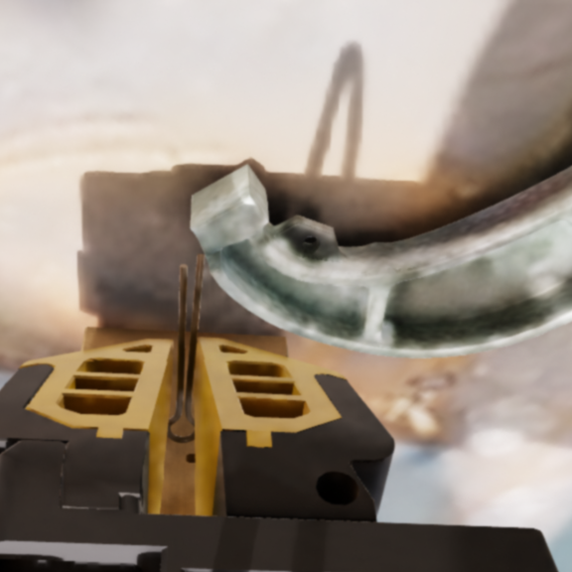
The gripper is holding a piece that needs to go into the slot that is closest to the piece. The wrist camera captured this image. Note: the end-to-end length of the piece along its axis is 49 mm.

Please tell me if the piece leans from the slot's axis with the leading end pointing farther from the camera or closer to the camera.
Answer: Closer
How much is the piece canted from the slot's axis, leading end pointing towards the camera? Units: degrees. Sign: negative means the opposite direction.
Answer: +1.6
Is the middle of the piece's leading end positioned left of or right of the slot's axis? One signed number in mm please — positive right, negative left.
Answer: -5.9
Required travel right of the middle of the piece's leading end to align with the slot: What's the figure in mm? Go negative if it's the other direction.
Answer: +5.9
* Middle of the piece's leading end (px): (181, 442)
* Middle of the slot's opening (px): (206, 458)
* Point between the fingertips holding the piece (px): (186, 366)
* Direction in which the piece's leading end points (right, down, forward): [-0.08, 0.79, 0.61]
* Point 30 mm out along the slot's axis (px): (214, 356)
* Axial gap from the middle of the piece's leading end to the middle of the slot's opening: 4.6 mm
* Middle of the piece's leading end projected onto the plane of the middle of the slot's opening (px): (181, 456)
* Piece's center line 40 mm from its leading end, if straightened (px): (189, 296)
